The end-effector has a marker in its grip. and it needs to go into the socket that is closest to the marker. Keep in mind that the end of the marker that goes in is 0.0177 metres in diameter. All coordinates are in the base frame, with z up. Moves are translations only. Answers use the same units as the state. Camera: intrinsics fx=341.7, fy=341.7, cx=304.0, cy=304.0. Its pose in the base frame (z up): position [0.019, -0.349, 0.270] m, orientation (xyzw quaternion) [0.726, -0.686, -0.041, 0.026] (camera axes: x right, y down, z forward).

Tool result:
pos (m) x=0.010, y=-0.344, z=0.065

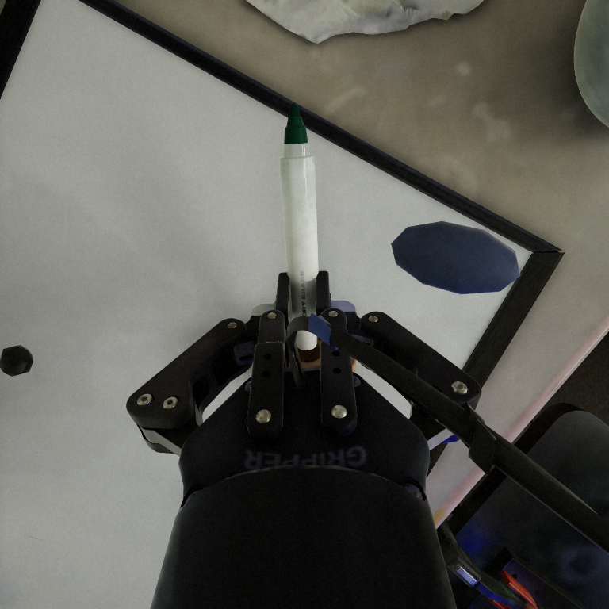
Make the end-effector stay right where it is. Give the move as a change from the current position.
x=0.000, y=0.000, z=0.000
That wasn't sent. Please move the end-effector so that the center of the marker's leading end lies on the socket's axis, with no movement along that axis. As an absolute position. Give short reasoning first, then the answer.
Now at x=0.010, y=-0.344, z=0.065
Move by x=-0.002, y=-0.001, z=0.003
x: 0.010 - 0.002 = 0.008
y: -0.344 - 0.001 = -0.345
z: 0.065 + 0.003 = 0.068
Answer: x=0.008, y=-0.345, z=0.068
